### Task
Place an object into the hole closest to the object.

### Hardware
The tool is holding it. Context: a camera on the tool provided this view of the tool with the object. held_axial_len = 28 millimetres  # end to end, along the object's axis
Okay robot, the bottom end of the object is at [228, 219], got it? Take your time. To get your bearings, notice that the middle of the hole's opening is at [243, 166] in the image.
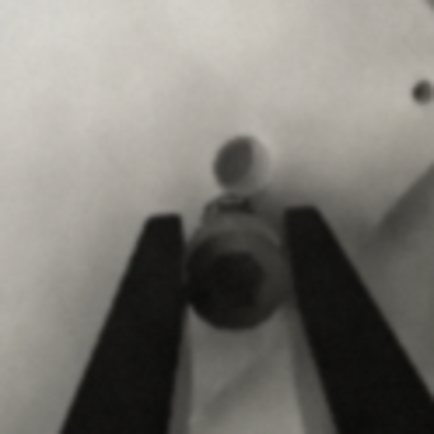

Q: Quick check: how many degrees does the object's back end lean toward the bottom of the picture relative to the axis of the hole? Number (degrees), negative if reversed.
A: 2
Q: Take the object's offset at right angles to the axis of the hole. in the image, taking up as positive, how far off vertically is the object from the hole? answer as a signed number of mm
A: -7 mm
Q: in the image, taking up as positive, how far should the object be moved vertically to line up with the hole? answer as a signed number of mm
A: +7 mm
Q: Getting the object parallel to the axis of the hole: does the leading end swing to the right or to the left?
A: Left
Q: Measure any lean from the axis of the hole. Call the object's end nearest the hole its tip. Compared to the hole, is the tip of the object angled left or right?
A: Right.
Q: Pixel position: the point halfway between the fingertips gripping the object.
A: [222, 233]
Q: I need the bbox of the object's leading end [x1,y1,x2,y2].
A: [201, 193, 255, 246]
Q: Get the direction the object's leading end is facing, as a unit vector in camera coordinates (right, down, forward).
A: [-0.06, -0.12, 0.99]
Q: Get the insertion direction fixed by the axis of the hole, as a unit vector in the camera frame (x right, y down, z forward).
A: [-0.31, -0.09, 0.95]
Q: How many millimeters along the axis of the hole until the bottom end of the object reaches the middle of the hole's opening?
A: 3 mm
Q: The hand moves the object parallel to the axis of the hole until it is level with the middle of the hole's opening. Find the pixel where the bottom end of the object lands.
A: [223, 216]
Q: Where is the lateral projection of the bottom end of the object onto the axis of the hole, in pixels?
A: [249, 169]
